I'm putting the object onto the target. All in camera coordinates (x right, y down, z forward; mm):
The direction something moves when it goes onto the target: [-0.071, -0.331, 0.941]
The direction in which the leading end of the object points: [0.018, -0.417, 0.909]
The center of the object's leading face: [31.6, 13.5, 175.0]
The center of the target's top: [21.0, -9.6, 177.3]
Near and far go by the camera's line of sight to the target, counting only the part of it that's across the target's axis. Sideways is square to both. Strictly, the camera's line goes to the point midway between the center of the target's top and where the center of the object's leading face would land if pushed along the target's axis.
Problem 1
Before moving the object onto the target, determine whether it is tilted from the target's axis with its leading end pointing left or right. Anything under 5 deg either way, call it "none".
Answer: Right
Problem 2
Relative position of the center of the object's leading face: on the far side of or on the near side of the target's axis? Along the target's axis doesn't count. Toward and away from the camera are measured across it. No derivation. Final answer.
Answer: Far side
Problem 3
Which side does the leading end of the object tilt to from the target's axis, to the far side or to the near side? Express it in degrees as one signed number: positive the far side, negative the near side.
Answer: -2
